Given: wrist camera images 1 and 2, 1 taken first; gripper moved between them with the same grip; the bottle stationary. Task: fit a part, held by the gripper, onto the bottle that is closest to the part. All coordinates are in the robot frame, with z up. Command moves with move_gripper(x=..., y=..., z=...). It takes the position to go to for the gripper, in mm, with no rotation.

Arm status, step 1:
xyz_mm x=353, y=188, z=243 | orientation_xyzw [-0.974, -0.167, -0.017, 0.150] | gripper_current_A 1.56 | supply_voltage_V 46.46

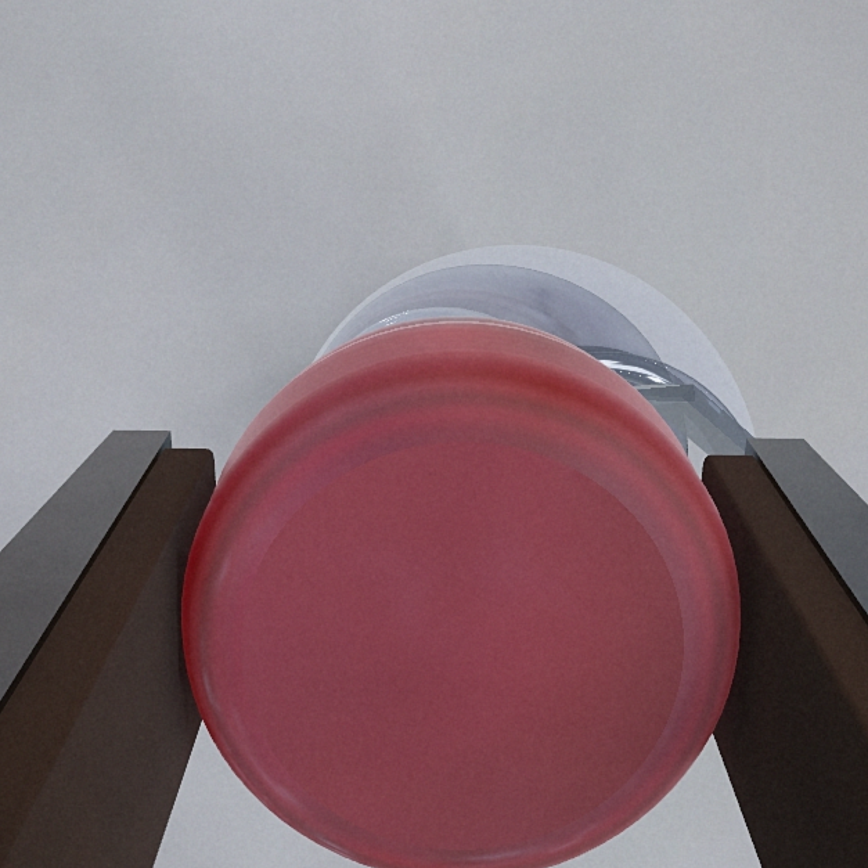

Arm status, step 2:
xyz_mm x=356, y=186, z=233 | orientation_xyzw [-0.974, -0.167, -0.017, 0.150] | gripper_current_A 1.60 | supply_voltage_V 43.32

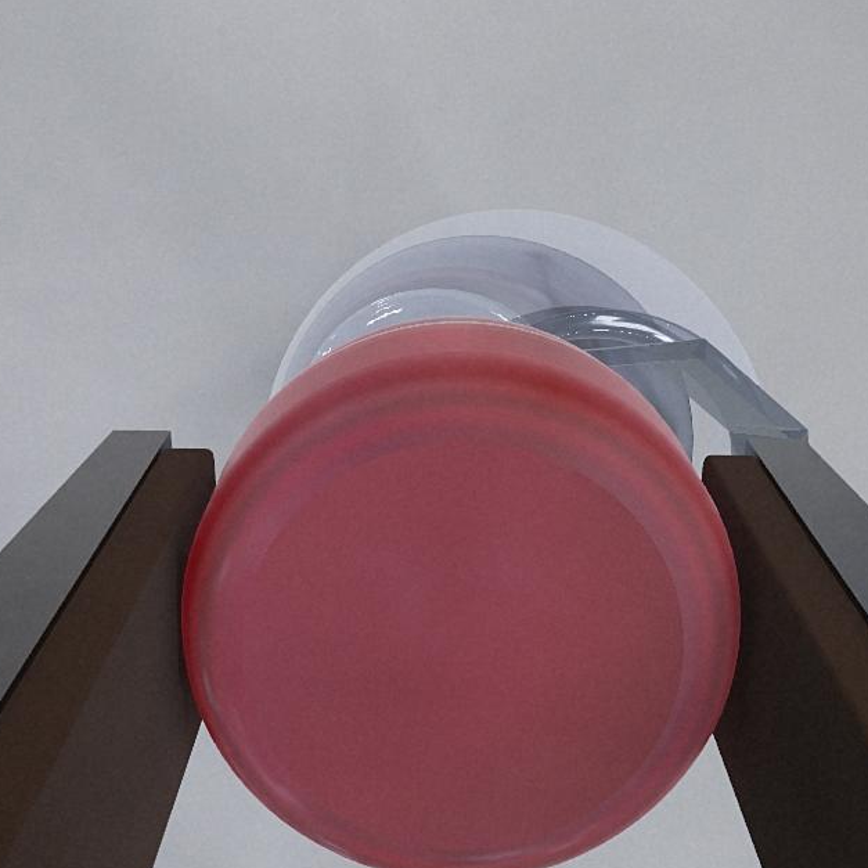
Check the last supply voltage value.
43.32 V

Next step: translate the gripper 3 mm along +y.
move_gripper(x=356, y=189, z=233)
